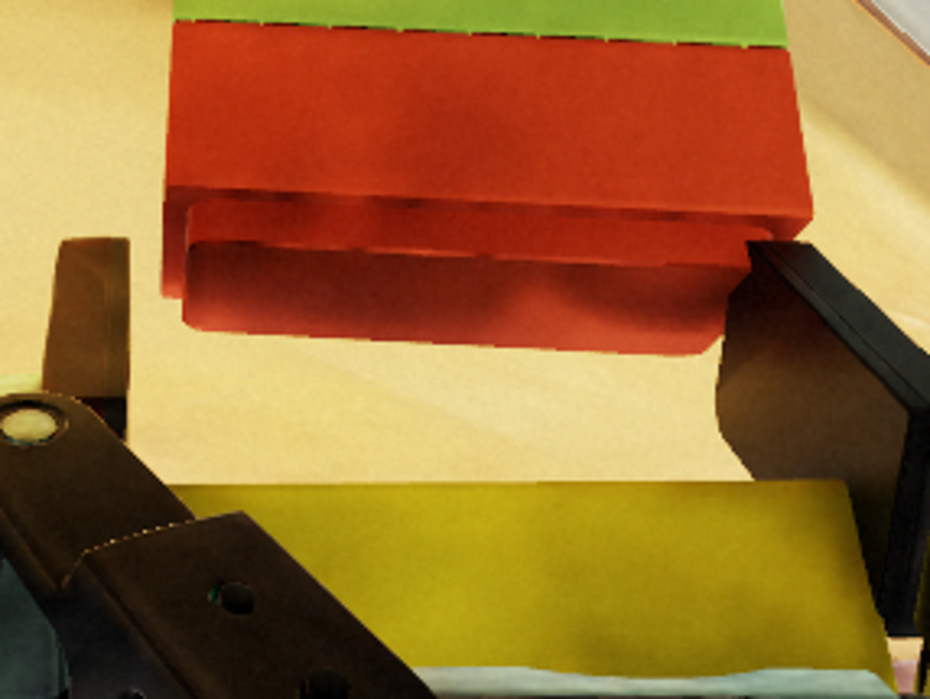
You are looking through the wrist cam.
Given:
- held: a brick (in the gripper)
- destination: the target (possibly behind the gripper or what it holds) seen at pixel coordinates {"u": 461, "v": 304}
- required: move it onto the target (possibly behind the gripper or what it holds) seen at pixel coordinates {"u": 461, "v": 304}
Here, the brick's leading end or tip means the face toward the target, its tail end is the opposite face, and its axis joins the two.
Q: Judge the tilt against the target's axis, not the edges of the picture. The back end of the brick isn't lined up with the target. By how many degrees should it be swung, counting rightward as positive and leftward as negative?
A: -4°
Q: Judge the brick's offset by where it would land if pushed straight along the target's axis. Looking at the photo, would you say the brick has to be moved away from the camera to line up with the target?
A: Yes
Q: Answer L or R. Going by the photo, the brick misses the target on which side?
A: L
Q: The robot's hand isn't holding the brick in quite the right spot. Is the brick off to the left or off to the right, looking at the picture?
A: It's off to the left.
